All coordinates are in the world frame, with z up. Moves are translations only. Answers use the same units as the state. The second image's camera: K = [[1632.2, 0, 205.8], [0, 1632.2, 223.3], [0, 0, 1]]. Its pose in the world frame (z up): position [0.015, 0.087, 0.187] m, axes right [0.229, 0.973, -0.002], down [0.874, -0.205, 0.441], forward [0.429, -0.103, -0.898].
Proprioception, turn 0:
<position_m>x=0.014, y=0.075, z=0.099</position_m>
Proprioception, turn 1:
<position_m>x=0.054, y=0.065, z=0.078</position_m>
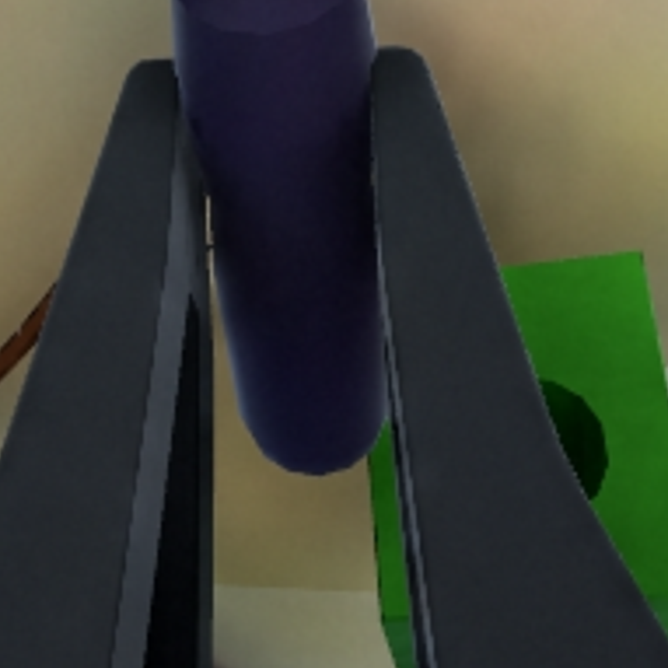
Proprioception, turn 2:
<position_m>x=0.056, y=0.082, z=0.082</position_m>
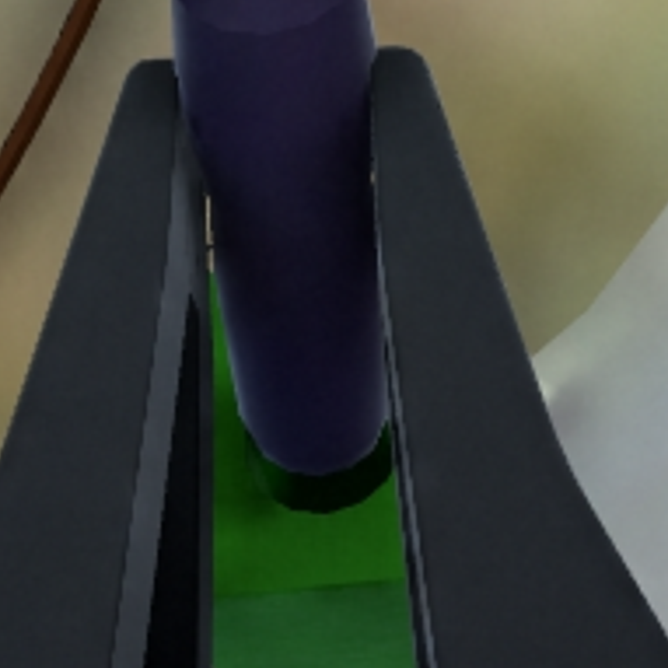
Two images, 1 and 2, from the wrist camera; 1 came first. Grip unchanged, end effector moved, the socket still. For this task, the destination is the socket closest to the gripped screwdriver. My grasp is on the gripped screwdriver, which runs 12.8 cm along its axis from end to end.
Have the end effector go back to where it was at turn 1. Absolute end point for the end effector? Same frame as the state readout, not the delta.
x=0.054, y=0.065, z=0.078
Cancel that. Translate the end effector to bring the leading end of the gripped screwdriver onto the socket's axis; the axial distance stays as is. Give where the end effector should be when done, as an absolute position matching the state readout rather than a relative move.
x=0.056, y=0.082, z=0.082
